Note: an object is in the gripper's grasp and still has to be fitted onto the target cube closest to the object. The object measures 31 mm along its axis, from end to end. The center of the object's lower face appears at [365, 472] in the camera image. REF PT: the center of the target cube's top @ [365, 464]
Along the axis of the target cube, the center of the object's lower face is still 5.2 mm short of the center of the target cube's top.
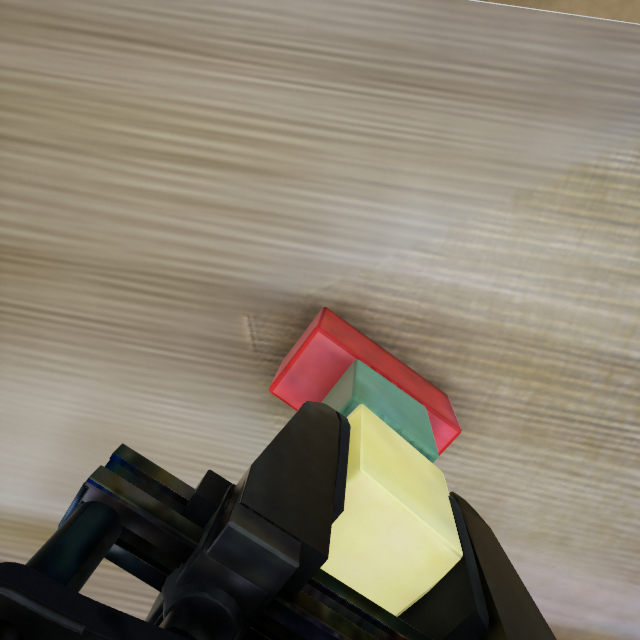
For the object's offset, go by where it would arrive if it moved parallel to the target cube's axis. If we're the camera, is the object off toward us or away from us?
toward us
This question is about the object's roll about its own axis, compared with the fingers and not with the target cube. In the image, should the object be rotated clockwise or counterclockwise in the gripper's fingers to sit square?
counterclockwise
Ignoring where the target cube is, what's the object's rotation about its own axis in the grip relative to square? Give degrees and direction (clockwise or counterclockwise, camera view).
7.2° clockwise
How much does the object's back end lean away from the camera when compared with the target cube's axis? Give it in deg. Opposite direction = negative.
-0.5
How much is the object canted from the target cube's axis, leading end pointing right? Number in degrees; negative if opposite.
-0.2
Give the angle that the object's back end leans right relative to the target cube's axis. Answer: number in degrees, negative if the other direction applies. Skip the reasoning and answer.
0.2
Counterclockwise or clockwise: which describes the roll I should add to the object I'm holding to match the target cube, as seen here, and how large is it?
Counterclockwise, 5.6°.
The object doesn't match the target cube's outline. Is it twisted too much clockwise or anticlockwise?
clockwise
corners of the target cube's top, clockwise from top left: [354, 395], [441, 456], [375, 528], [291, 471]
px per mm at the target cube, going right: 3.7
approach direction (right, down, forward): [0.10, -0.26, 0.96]
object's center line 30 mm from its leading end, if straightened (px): [364, 558]
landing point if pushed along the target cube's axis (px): [365, 462]
